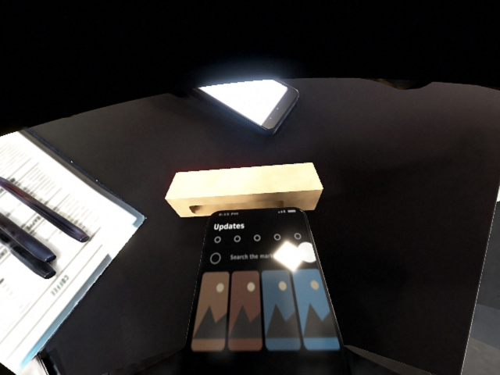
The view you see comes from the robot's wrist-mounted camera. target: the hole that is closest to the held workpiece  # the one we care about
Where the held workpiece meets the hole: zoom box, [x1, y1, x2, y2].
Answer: [150, 135, 390, 375]
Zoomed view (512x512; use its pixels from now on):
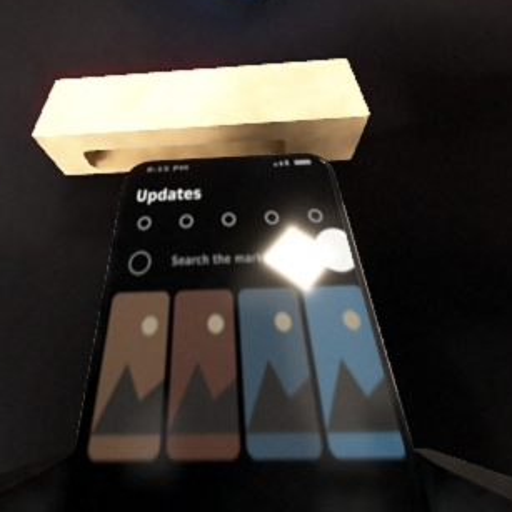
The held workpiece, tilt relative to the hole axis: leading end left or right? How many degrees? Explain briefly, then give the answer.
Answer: Leading end at (226, 160)
50 mm back along its center line: (233, 313)
If it were straight, that would be at (232, 313)
The difference has a component of 1.2 px right
At about 3.57 px/mm, that's 1.2 / 3.57 = 0.3 mm
Its rear end leans asin(0.3 / 50) = 0° that way
So: 0 degrees
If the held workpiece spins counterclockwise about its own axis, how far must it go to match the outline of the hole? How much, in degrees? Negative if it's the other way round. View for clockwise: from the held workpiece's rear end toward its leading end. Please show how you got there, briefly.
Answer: Across its leading end, its midline runs from (139, 164) to (315, 155)
Matched to the hole, that would run from (140, 165) to (315, 154)
So it's rolled about 1° clockwise
So: +1
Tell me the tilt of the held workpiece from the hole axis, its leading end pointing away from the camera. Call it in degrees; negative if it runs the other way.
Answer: 0
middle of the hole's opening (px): (184, 154)
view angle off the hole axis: 57 degrees
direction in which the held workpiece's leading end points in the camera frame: [-0.01, -0.76, 0.65]
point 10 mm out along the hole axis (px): (183, 177)
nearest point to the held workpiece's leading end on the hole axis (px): (183, 164)
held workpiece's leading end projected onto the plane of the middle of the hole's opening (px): (225, 149)
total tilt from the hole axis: 1 degree
